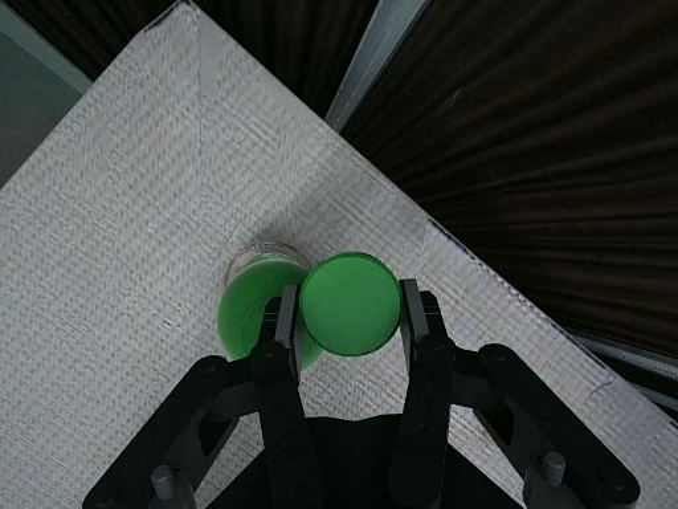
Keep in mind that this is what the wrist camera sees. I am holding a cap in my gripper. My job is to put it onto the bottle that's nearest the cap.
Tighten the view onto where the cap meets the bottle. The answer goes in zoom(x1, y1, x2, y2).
zoom(190, 90, 560, 460)
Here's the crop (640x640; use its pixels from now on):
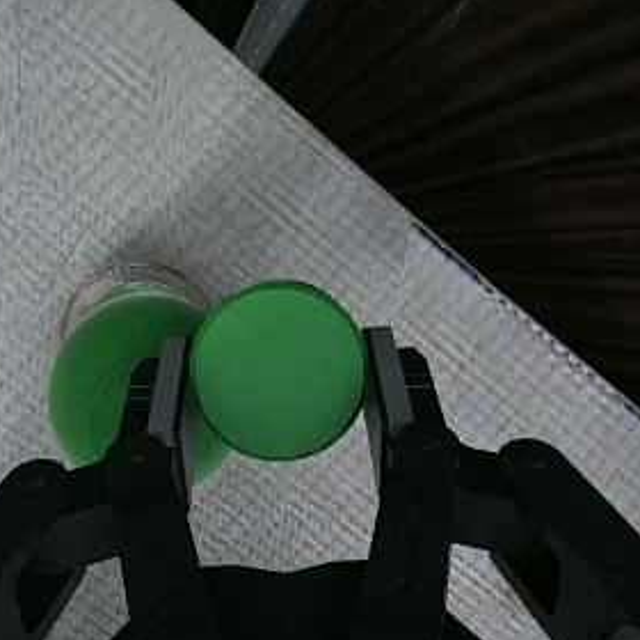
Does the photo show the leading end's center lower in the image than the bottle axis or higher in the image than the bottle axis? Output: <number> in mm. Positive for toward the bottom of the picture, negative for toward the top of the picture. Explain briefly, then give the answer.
Leading end at (279, 362), bottle at (153, 427)
Gap along the axis ≈ 26.3 mm
Pushed straight on, it lands at (262, 350)
Its miss has a component of 74.6 px toward the top of the picture
Scale that way ≈ 3.75 px/mm
Offset = 74.6 / 3.75 = 19.9 mm
Answer: -19.9
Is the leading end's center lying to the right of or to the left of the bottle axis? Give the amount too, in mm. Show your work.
Leading end at (279, 362), bottle at (153, 427)
Gap along the axis ≈ 26.3 mm
Pushed straight on, it lands at (262, 350)
Its miss has a component of 109.2 px right
Scale that way ≈ 3.75 px/mm
Offset = 109.2 / 3.75 = 29.1 mm
Answer: 29.1 mm right
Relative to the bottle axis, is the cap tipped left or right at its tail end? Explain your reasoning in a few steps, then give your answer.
Leading end at (279, 362)
10 mm back along its center line: (279, 368)
If it were straight, that would be at (286, 367)
The difference has a component of 7.1 px left
At about 4.33 px/mm, that's 7.1 / 4.33 = 1.6 mm
Its tail end leans asin(1.6 / 10) = 9° that way, so its leading end points right
Answer: Left
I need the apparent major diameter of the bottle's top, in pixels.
127
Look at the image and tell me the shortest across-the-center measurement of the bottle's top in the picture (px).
122
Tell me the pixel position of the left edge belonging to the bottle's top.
(89, 429)
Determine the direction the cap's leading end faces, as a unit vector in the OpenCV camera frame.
[0.02, -0.05, 1.00]
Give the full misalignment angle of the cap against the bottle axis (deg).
10
